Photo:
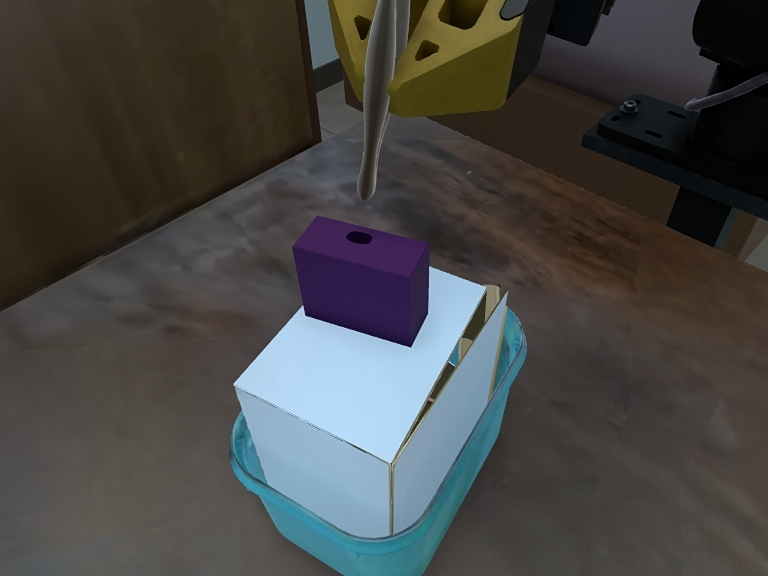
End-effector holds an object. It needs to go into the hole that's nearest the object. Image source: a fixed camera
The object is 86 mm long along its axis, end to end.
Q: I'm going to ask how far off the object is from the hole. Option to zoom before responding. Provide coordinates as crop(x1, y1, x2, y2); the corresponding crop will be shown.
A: crop(260, 100, 440, 280)
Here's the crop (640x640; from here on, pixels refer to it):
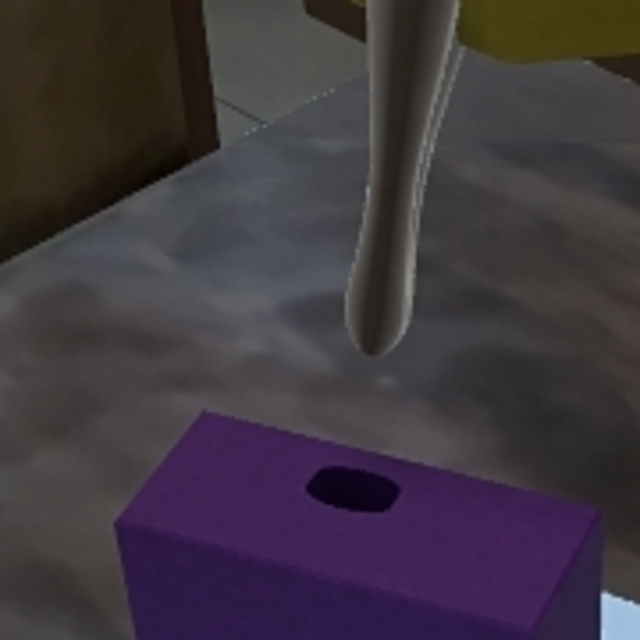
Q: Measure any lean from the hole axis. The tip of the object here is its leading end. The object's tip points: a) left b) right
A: a
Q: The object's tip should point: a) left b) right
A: b
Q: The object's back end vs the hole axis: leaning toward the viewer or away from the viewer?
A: Toward
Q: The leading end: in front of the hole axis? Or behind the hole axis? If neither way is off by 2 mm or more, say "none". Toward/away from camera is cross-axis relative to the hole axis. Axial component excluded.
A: none
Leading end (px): (372, 347)
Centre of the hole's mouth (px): (353, 489)
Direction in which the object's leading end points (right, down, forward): [-0.14, 0.65, 0.75]
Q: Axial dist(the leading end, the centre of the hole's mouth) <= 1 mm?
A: No
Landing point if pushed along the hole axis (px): (382, 484)
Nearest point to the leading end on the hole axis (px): (341, 352)
